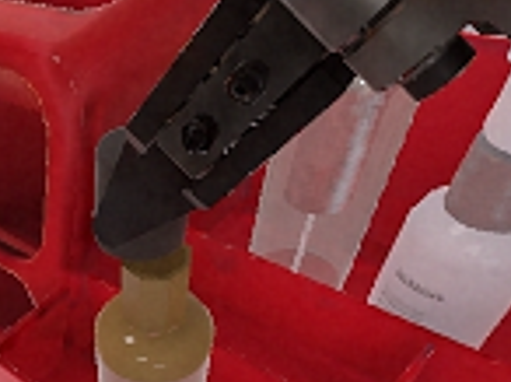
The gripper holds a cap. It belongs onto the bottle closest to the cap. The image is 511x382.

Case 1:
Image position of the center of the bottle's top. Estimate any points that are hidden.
(156, 256)

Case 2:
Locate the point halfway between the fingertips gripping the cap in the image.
(121, 216)

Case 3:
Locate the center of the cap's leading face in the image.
(138, 234)

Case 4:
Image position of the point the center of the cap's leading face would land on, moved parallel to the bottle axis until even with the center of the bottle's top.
(138, 249)

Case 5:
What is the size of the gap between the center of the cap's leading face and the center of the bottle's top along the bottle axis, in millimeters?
4.5

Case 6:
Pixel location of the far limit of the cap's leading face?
(139, 208)

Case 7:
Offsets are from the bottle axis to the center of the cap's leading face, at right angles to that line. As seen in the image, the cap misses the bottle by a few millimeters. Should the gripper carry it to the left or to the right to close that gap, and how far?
To the right, 4.4 mm

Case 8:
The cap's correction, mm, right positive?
4.4 mm

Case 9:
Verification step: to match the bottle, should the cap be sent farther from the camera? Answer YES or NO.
NO

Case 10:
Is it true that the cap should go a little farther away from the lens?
No
